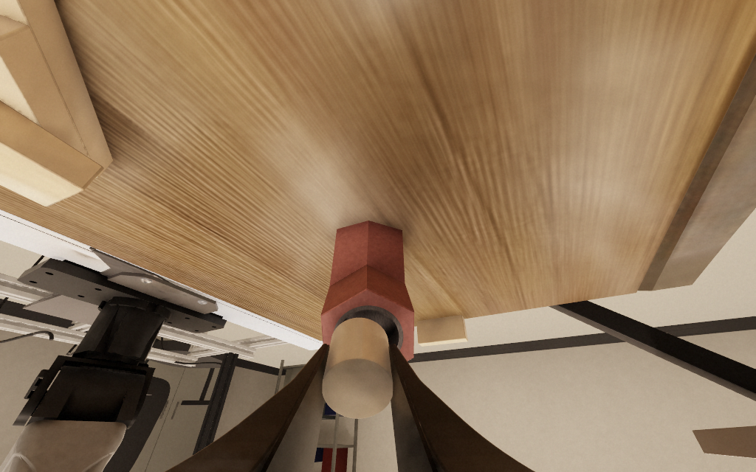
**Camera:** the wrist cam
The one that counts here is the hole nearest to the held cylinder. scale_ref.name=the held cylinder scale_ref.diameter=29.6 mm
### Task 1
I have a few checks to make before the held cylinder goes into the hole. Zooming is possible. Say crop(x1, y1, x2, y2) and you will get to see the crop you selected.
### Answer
crop(290, 280, 420, 410)
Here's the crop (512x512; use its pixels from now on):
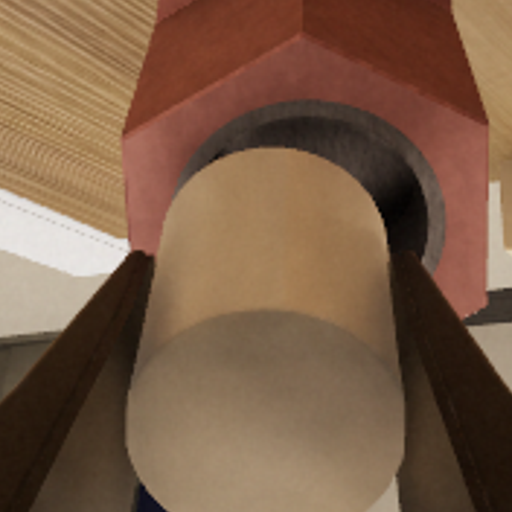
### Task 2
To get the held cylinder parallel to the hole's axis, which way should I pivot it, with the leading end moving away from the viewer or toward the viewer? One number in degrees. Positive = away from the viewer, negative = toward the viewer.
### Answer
0.4
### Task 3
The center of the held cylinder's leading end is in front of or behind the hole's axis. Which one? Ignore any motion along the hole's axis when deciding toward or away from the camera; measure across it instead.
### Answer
In front
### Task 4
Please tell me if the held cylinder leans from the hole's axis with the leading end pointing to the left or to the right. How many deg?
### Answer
Right, 0.5°
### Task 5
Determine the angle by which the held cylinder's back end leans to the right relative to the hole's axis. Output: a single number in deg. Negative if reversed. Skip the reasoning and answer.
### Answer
-0.5
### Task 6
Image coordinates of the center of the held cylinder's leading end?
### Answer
[274, 247]
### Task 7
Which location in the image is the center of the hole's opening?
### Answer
[309, 226]
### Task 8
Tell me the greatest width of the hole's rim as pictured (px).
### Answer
241 px
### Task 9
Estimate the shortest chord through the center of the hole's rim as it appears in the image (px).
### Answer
213 px
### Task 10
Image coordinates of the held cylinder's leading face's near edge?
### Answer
[275, 144]
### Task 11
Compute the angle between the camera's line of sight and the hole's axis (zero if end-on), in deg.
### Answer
34.1°
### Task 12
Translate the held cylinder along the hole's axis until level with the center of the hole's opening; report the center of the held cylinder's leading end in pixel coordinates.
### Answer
[275, 214]
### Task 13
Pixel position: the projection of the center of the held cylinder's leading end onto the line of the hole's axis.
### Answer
[309, 259]
